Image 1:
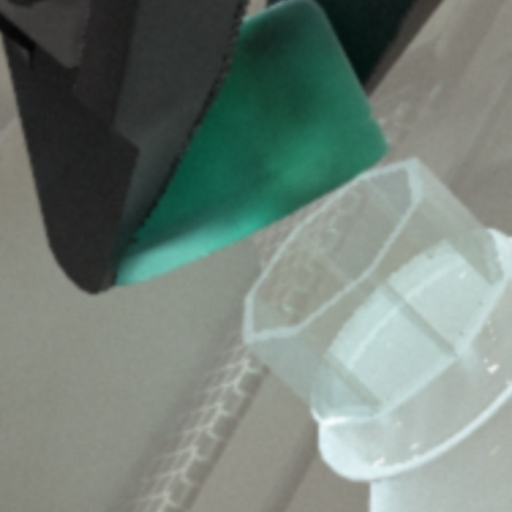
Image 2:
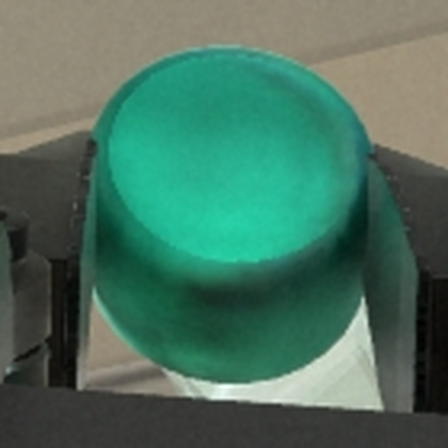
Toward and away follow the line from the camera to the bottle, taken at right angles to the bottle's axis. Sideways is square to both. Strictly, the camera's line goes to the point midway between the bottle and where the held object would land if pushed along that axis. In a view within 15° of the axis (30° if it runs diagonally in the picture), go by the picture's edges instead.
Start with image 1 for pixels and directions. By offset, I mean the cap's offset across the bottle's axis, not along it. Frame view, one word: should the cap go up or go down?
up

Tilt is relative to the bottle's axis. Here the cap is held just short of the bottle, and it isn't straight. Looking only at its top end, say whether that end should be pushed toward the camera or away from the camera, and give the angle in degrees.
Toward the camera, 12°

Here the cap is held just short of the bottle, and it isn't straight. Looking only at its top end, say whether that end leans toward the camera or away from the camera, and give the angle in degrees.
Away from the camera, 12°

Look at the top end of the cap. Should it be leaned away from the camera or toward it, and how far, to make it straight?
Toward the camera, 12 degrees

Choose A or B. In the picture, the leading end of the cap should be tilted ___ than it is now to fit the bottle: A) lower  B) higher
B

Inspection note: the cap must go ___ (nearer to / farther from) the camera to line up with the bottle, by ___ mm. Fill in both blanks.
Nearer to, 1.3 mm
